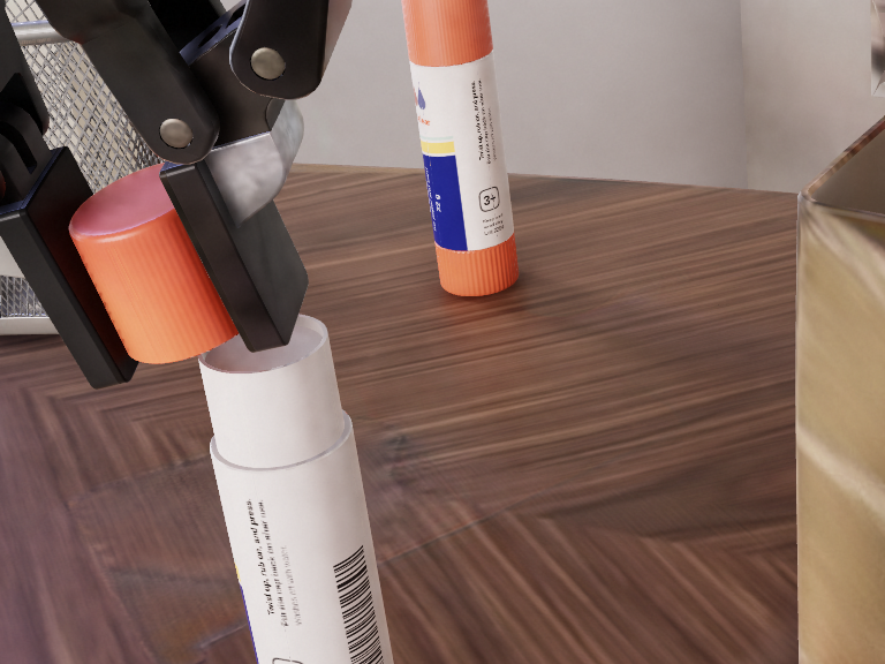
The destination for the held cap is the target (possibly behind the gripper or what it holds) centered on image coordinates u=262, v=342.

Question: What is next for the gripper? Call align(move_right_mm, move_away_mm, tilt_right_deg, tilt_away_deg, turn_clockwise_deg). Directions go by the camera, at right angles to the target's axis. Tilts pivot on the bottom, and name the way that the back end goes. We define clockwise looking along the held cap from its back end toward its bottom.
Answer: align(10.5, 1.4, 12, 2, 0)
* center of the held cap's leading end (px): (197, 320)
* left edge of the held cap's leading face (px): (126, 348)
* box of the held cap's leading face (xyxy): [127, 278, 268, 364]
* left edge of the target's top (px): (196, 355)
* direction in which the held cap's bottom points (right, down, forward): [0.31, 0.82, 0.48]
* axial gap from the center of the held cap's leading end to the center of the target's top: 7 mm
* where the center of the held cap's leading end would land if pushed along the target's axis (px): (205, 357)
